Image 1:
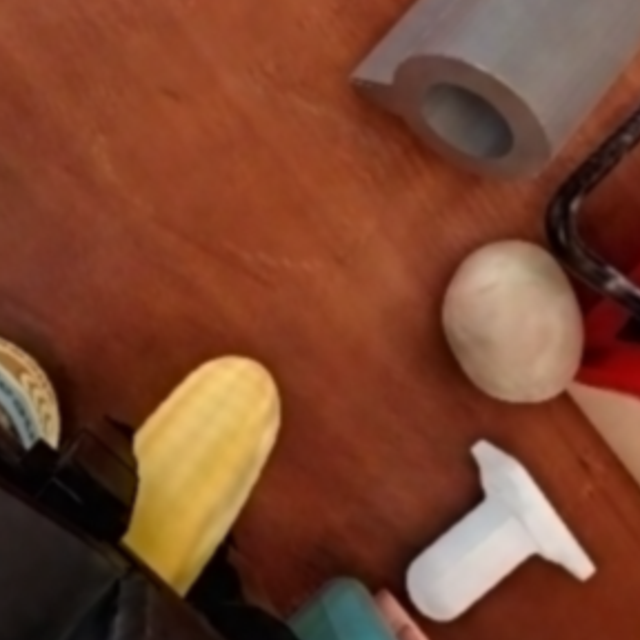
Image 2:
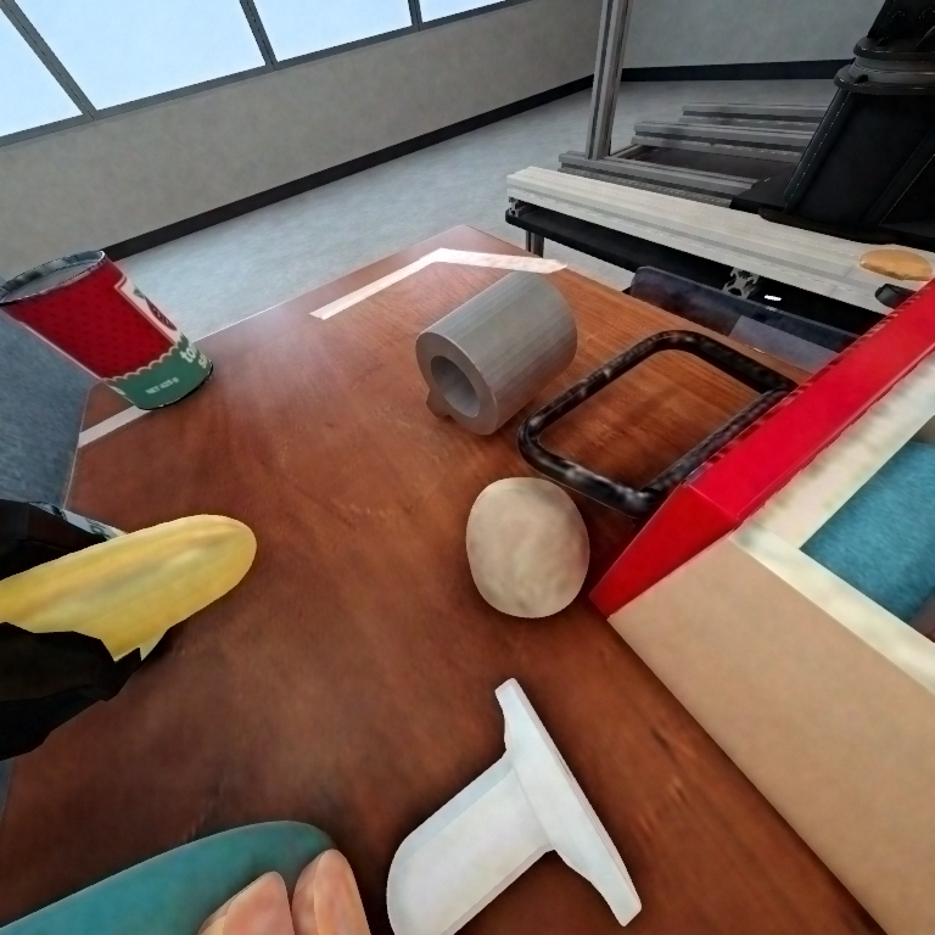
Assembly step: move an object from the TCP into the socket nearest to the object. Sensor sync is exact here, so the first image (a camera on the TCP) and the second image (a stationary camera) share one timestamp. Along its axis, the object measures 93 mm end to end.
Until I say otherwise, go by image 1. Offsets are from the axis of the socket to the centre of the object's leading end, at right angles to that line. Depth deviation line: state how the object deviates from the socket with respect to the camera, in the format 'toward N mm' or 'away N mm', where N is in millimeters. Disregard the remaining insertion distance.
toward 2.9 mm

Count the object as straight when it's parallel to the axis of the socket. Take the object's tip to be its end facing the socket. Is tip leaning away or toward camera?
away

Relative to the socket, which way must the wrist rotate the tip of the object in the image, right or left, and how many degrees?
Right, 4 degrees

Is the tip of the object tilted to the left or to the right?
The tip is tilted to the left.
